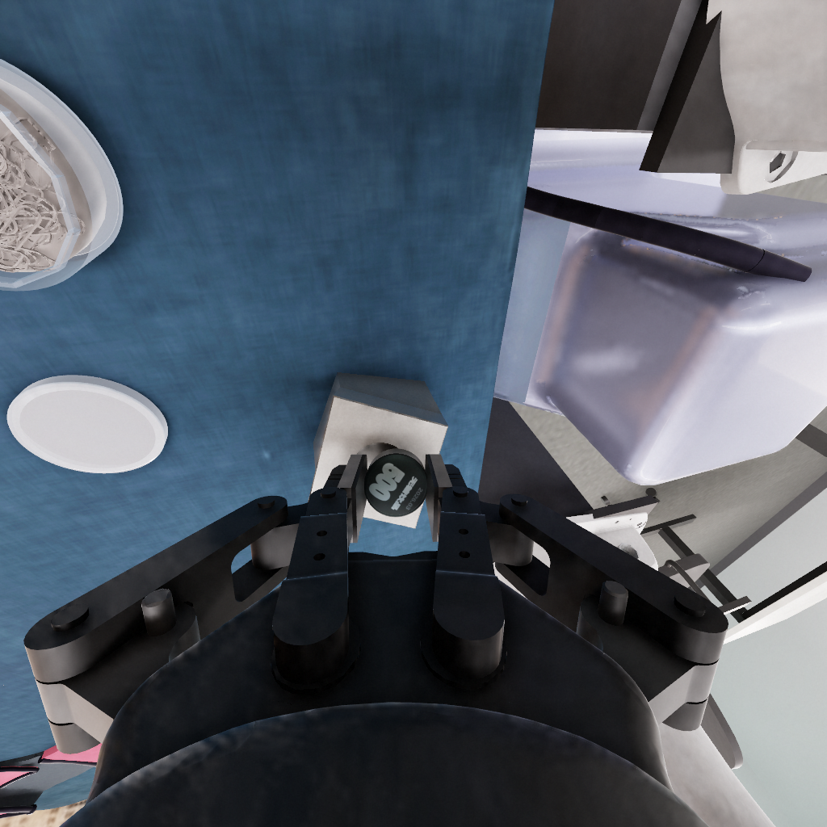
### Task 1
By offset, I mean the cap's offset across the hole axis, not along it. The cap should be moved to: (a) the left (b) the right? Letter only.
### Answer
a
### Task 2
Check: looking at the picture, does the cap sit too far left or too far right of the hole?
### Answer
Too far right
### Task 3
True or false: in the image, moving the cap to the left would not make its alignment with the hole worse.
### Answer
True
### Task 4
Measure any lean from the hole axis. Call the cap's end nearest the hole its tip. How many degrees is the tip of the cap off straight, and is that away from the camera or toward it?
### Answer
11°, away from the camera
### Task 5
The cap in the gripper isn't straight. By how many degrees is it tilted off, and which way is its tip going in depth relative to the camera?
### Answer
11°, tip away from the camera
